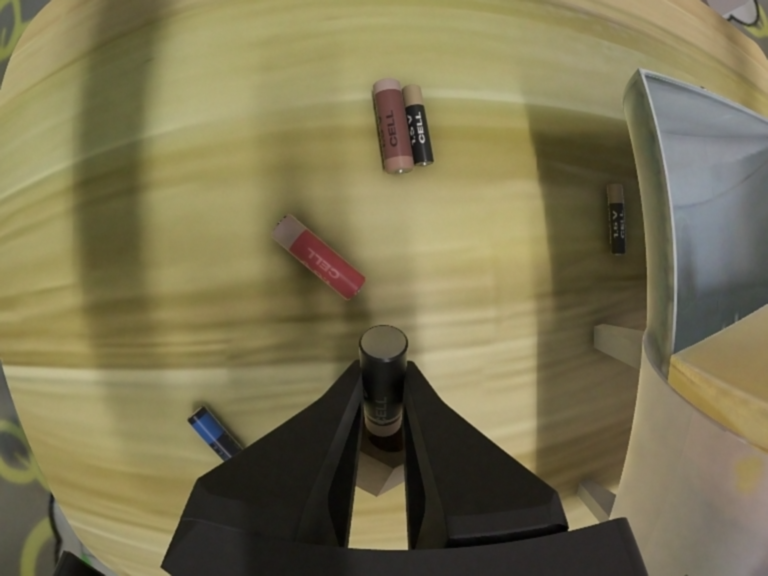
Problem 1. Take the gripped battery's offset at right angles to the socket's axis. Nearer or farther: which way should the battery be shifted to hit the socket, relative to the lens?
Nearer
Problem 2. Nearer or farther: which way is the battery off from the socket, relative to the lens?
Farther
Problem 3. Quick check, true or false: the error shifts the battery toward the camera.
False
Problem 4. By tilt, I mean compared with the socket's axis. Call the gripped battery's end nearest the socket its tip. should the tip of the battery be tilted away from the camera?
no
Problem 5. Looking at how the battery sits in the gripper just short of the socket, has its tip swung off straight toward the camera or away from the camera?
Its tip has swung 8° away from the camera.
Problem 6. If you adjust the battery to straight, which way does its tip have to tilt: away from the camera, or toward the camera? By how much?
Toward the camera, 8 degrees
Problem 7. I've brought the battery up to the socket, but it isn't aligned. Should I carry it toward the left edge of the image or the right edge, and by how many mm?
The right edge, 4 mm
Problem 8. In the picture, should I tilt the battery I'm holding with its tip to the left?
Yes
